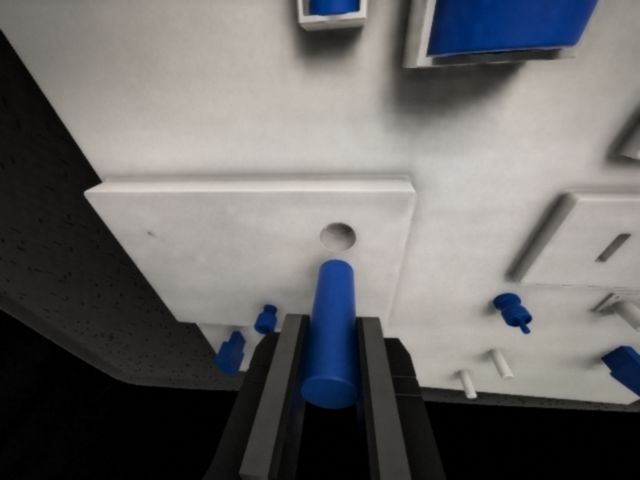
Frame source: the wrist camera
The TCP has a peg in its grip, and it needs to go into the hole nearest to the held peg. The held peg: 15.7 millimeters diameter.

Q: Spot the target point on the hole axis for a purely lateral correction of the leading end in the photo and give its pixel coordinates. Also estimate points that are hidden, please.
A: [336, 258]
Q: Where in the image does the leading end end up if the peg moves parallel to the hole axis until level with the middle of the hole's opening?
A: [337, 252]
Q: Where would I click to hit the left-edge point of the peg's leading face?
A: [318, 272]
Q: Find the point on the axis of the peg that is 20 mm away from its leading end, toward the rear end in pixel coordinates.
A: [334, 307]
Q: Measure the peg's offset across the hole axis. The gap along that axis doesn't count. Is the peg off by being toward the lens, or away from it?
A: Away from the lens, 8.7 mm.
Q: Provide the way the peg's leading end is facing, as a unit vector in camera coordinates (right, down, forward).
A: [0.10, -0.51, 0.86]
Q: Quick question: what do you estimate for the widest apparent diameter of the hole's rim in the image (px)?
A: 36 px
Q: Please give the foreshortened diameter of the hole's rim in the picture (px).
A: 28 px
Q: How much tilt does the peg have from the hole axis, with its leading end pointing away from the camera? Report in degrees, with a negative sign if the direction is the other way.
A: +7
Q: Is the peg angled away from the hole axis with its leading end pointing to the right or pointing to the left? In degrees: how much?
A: 0°
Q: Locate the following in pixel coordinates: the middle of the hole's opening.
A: [337, 238]
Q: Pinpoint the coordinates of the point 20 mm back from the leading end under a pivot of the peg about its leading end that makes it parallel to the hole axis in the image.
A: [333, 312]
